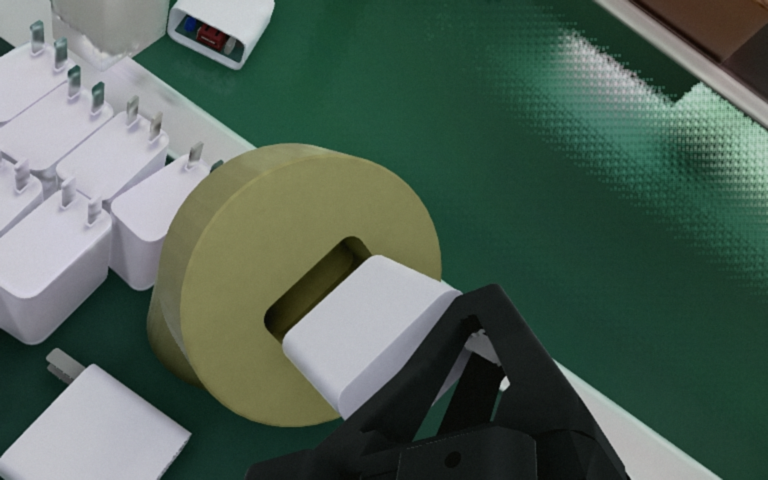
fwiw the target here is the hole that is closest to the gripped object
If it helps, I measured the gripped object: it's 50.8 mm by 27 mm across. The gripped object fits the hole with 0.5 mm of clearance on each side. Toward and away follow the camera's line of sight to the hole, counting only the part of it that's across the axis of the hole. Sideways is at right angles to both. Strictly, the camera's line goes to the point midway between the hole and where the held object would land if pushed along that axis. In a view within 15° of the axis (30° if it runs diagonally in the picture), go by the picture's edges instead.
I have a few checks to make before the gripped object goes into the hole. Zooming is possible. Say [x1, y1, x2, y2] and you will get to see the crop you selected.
[180, 140, 520, 480]
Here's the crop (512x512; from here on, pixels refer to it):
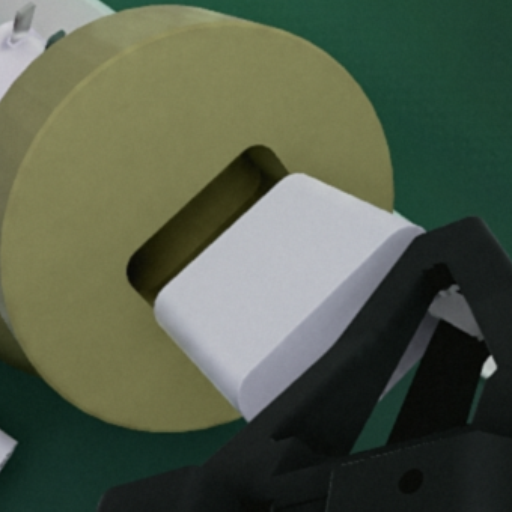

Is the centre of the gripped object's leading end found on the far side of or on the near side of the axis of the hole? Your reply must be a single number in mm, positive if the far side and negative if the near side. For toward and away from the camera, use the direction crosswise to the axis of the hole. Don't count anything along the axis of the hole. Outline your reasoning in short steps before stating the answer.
Leading end at (255, 270), hole at (219, 235)
Gap along the axis ≈ 27.7 mm
Pushed straight in, it lands at (207, 235)
Its miss has a component of 9.4 px to the near side
Scale that way ≈ 3.17 px/mm
Offset = 9.4 / 3.17 = 3.0 mm
=> -3.0

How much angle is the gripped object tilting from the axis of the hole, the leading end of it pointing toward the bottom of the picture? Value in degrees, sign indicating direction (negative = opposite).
0

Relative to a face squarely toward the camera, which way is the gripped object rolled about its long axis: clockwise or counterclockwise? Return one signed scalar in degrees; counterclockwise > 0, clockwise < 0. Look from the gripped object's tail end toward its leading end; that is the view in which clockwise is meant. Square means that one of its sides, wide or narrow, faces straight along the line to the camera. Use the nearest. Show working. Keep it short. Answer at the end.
Across its leading end, its midline runs from (176, 344) to (329, 201)
Square to the camera, that would run from (192, 357) to (315, 187)
So it's rolled about 13° clockwise
=> -13

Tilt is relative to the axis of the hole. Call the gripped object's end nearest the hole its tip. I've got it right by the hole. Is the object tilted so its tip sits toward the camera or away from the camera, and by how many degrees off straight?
Tip away from the camera, 5°

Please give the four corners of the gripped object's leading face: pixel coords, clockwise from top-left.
(142, 306), (300, 162), (356, 238), (209, 379)

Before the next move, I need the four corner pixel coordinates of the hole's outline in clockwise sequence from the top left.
(115, 269), (260, 134), (313, 205), (178, 336)

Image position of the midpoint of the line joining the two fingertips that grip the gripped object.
(468, 258)

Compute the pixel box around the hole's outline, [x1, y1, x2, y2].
[115, 134, 313, 336]

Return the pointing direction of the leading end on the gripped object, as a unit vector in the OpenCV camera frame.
[-0.45, -0.18, 0.88]

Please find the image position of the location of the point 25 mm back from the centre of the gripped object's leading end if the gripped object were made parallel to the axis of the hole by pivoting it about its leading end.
(306, 309)

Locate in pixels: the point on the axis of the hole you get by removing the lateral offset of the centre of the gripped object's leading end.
(267, 270)

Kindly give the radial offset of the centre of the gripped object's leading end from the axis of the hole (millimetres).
3.5
